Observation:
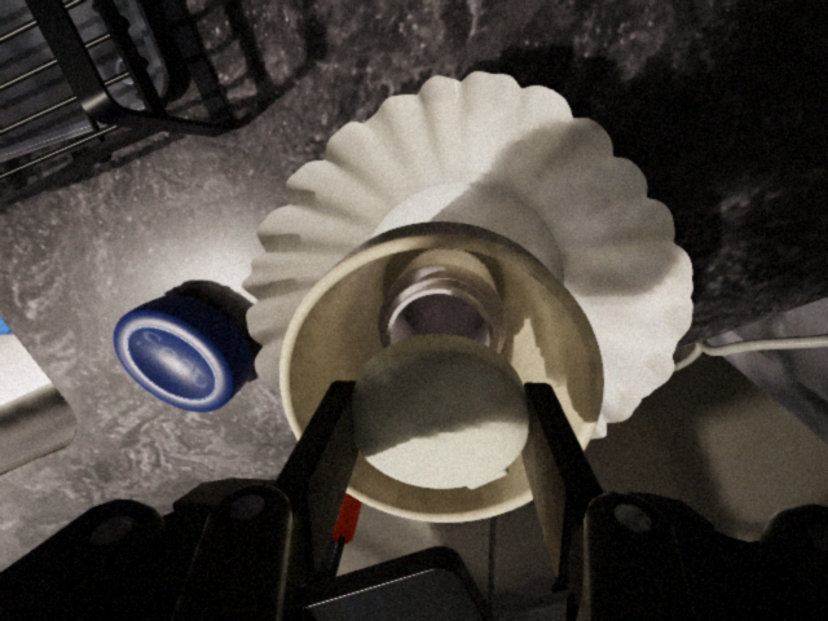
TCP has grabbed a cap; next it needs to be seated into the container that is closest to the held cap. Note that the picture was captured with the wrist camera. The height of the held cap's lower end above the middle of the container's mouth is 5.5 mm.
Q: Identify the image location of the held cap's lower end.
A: (438, 406)

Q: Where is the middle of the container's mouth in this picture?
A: (436, 395)

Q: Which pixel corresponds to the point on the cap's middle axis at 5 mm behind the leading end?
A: (438, 420)

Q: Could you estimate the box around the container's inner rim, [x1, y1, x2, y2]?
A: [288, 247, 589, 513]

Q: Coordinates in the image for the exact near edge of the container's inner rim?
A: (440, 246)

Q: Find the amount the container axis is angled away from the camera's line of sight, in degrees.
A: 30°

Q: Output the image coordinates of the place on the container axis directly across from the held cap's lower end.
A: (436, 407)

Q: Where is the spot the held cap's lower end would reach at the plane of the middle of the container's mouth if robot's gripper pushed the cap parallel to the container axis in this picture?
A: (438, 395)

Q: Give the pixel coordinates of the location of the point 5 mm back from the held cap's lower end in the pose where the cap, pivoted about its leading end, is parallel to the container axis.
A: (438, 417)

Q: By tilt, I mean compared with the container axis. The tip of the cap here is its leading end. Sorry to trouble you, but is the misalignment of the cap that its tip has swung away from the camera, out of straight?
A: No

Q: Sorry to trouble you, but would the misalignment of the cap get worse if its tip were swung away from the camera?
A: No
